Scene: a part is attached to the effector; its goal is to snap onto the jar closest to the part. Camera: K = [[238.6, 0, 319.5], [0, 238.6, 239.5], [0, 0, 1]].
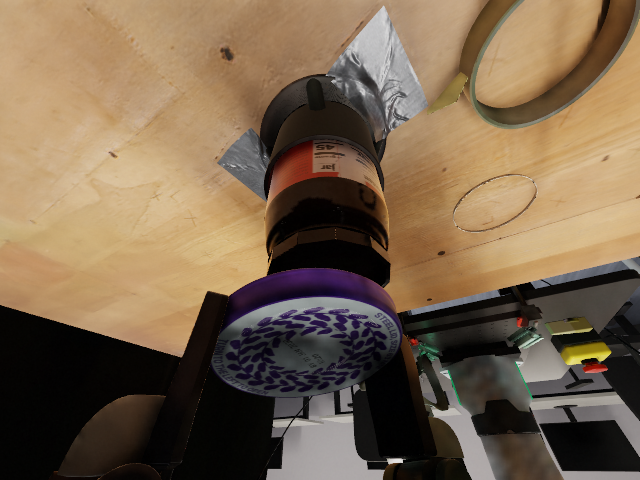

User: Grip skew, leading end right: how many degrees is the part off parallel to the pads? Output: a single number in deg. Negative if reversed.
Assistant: 0
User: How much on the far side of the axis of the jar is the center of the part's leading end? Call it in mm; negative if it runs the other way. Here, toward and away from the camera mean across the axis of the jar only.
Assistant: -10.6
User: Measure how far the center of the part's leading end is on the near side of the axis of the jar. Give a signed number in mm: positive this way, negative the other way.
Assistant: 10.6
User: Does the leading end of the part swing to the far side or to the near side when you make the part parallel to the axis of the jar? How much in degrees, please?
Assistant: Near side, 11°
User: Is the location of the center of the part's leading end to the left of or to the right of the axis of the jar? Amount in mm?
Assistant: Left, 9.3 mm
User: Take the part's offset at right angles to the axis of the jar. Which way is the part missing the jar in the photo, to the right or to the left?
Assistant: It's missing it to the left.
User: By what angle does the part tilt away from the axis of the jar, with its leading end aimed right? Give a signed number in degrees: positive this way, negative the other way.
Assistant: -6
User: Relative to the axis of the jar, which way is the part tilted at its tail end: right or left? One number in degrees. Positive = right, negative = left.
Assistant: 6
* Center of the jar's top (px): (328, 280)
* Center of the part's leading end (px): (307, 333)
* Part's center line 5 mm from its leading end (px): (308, 346)
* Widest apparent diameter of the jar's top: 125 px
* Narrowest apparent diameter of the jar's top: 69 px
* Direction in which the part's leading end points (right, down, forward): [-0.12, -0.60, 0.79]
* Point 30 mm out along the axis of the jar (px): (331, 345)
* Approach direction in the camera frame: [-0.01, -0.74, 0.67]
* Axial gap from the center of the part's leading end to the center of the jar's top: 29.0 mm
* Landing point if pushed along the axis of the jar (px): (308, 268)
